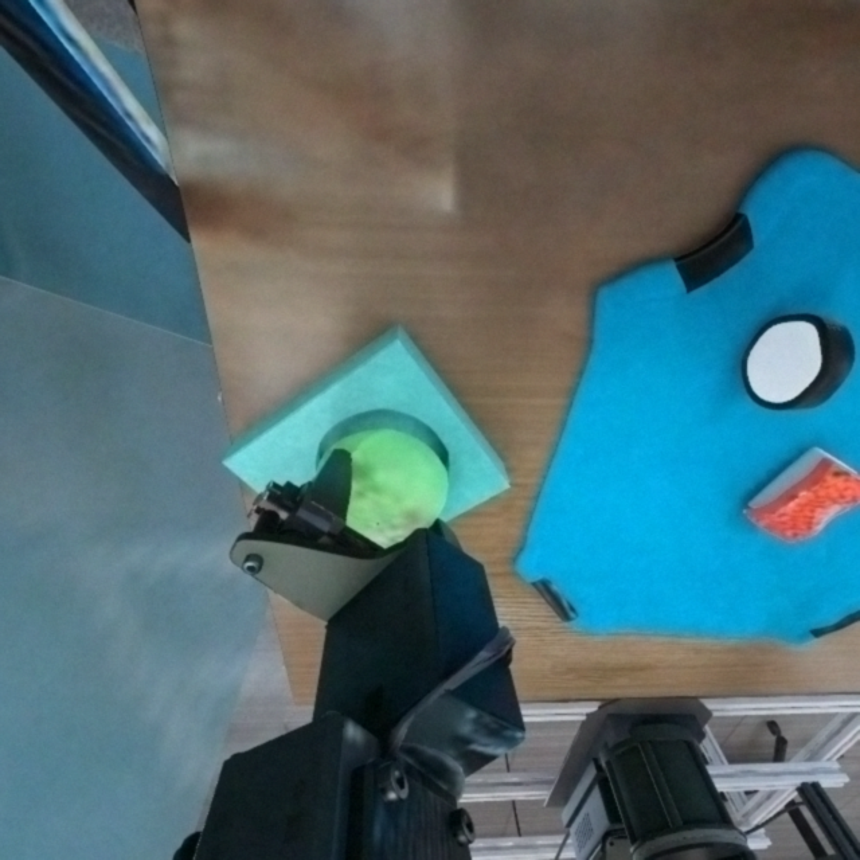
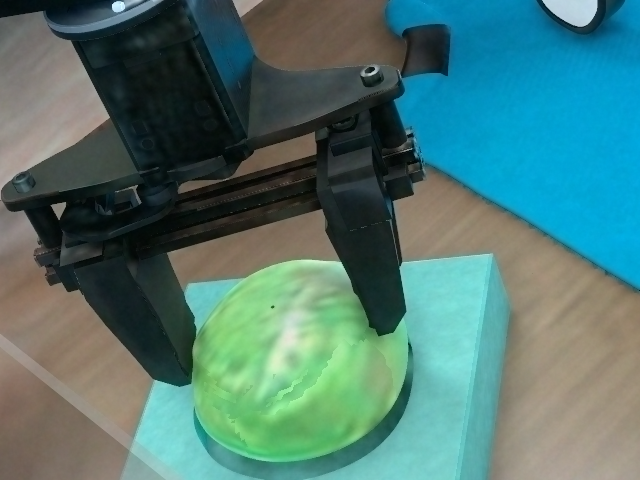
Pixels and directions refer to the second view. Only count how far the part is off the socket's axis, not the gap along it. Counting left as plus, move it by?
1.5 mm
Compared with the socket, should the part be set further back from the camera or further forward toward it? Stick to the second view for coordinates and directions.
Further back
